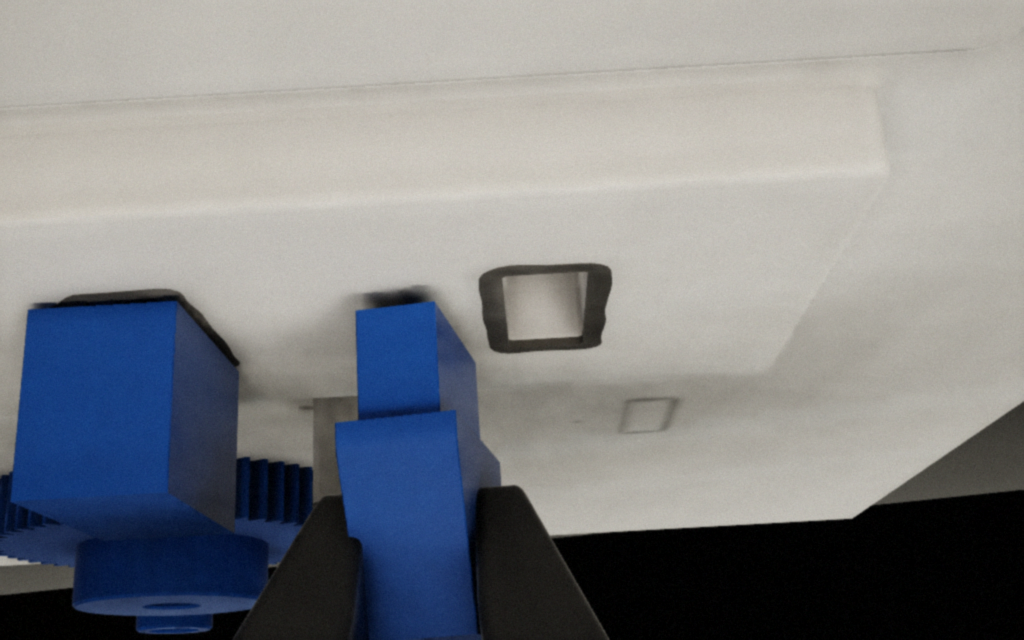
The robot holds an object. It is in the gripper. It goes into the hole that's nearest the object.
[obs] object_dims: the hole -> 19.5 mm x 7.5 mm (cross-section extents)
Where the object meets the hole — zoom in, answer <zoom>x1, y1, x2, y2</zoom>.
<zoom>100, 130, 610, 640</zoom>
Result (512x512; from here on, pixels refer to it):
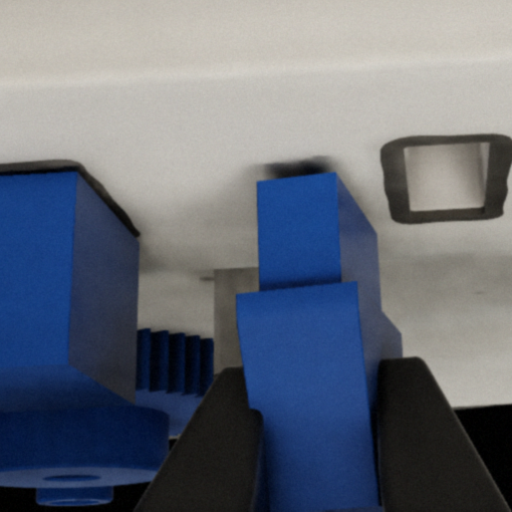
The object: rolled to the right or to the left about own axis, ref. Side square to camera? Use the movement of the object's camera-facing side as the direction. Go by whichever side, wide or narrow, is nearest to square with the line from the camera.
left
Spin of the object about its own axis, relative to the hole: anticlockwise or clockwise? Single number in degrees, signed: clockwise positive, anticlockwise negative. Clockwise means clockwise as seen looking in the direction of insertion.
-7.4
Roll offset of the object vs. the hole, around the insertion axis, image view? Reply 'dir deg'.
ccw 7.4
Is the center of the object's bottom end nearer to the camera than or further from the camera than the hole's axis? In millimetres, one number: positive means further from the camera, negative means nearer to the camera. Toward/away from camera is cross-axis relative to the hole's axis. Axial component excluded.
-0.4
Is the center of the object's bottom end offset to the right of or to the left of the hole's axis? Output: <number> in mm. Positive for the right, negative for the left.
-11.5
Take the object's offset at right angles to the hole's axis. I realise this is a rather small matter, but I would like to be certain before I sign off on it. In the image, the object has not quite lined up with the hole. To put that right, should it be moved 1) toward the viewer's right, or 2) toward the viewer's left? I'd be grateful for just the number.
1
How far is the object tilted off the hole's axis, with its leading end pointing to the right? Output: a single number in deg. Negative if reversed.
-1.0
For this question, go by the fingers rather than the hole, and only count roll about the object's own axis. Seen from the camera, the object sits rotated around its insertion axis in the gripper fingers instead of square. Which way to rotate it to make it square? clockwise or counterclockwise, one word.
clockwise
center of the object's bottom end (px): (321, 209)
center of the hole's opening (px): (447, 183)
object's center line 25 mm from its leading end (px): (334, 495)
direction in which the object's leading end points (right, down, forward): [-0.07, -0.94, 0.32]
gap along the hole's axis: 2.1 mm
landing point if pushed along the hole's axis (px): (320, 187)
